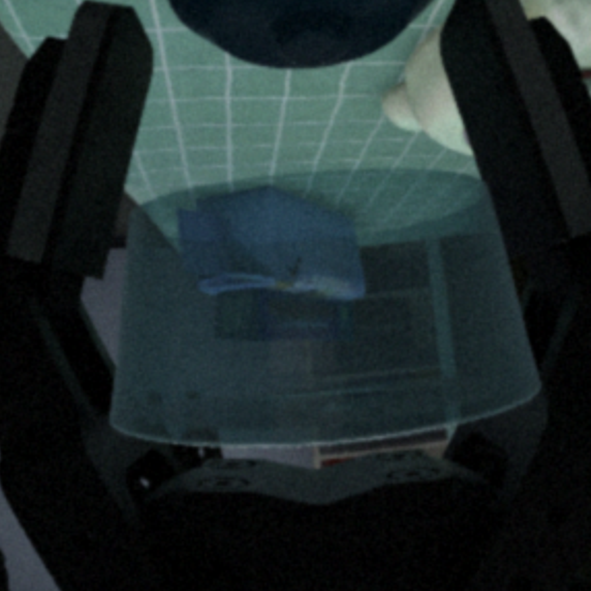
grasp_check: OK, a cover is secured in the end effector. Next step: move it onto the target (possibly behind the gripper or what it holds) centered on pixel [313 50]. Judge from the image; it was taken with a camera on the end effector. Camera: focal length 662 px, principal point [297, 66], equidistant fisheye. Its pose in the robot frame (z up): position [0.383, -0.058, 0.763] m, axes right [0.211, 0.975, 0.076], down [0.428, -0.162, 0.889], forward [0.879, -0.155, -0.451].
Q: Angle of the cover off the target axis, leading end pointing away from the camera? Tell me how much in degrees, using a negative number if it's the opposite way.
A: -4
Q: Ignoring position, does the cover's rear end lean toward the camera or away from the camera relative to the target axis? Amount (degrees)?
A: Away, 4°
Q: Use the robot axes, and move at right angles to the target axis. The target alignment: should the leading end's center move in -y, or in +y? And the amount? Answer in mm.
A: +y, 2.9 mm
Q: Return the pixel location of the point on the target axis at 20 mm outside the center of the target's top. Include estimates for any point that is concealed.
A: [326, 183]
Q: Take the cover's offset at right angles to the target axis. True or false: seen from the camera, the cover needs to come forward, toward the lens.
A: True
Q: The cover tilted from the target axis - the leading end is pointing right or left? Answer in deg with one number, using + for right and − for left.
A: 0
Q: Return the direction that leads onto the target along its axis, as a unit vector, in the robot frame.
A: [0.00, 0.00, -1.00]
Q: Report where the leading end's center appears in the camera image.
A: [309, 214]
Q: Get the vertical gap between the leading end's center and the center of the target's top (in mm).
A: 23.4 mm
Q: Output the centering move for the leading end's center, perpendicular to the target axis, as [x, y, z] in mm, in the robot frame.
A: [-2.0, 2.9, 0.0]
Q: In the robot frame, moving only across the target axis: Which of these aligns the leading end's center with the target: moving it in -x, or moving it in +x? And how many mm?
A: -x, 2.0 mm
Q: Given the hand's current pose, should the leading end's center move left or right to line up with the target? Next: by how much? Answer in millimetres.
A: Right, 2.5 mm
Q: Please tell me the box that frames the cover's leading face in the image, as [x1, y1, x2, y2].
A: [128, 167, 488, 242]
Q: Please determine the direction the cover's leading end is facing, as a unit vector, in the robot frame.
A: [-0.06, 0.01, -1.00]
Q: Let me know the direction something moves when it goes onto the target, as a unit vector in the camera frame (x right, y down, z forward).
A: [-0.08, -0.89, 0.45]
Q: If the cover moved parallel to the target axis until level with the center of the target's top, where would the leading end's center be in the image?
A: [296, 59]
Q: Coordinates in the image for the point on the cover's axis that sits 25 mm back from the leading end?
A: [325, 401]
